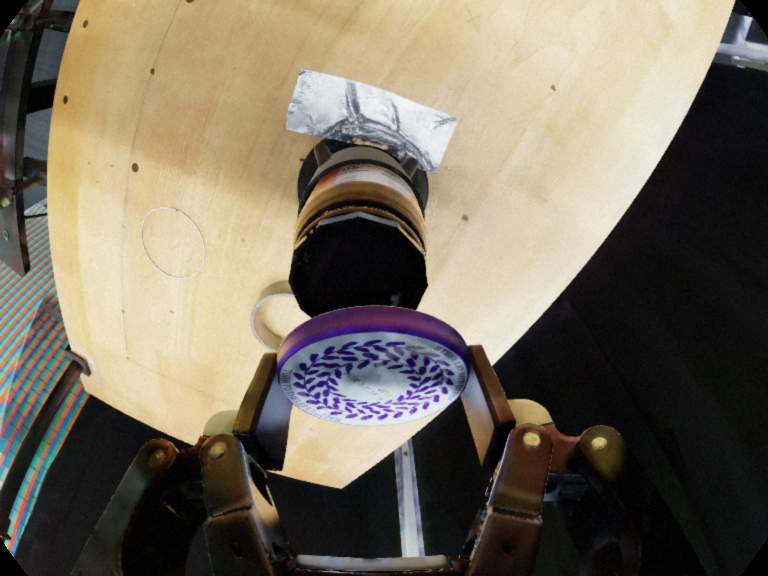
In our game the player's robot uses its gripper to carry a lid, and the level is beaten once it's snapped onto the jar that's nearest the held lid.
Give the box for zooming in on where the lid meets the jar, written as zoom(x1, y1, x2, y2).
zoom(180, 170, 500, 490)
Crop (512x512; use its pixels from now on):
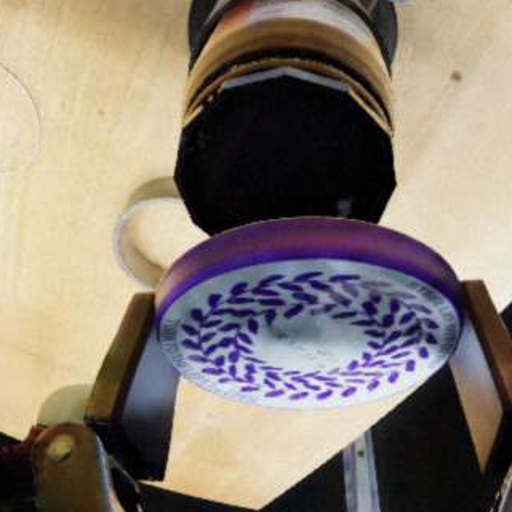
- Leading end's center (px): [309, 321]
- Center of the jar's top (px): [284, 181]
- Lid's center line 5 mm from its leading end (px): [309, 341]
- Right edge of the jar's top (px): [395, 185]
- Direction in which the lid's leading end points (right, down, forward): [-0.04, -0.68, 0.73]
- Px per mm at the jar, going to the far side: 3.1
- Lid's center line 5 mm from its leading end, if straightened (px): [309, 339]
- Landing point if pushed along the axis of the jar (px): [308, 212]
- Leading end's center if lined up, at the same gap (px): [277, 288]

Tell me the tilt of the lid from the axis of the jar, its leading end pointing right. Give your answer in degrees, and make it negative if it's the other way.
-1

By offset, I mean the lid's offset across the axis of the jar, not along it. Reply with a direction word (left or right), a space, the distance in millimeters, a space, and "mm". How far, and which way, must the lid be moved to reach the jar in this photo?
left 7 mm

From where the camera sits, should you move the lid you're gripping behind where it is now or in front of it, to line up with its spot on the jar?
In front

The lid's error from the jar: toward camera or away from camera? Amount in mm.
Away from camera, 10 mm.

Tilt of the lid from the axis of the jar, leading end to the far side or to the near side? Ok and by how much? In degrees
9° to the near side

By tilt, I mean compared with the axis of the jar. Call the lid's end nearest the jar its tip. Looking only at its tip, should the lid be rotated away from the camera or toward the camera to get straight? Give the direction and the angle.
Away from the camera, 9°
